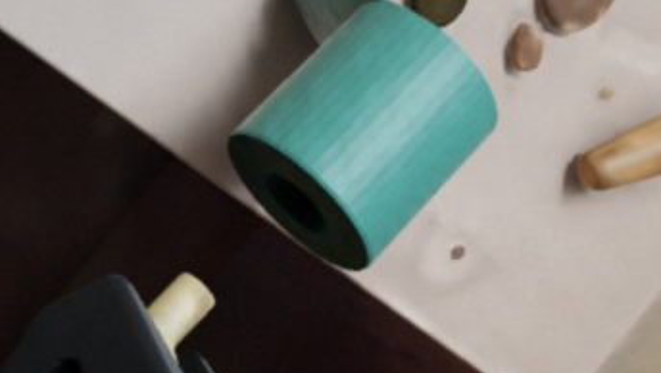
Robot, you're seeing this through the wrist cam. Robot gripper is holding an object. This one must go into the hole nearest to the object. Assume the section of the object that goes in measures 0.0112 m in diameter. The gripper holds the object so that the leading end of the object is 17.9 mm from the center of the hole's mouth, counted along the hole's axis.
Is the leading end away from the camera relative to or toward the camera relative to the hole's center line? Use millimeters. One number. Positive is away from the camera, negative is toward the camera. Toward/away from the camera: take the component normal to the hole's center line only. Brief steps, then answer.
Leading end at (200, 286), hole at (295, 203)
Gap along the axis ≈ 17.9 mm
Pushed straight in, it lands at (282, 202)
Its miss has a component of 8.2 px away from the camera
Scale that way ≈ 2.07 px/mm
Offset = 8.2 / 2.07 = 4.0 mm
So: 4.0

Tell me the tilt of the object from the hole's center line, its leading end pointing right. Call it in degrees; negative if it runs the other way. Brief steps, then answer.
Leading end at (200, 286)
10 mm back along its center line: (152, 336)
If it were straight, that would be at (152, 336)
The difference has a component of 0.1 px left
At about 7.07 px/mm, that's 0.1 / 7.07 = 0.0 mm
Its tail end leans asin(0.0 / 10) = 0° that way
So: 0
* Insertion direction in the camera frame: [0.68, -0.66, 0.31]
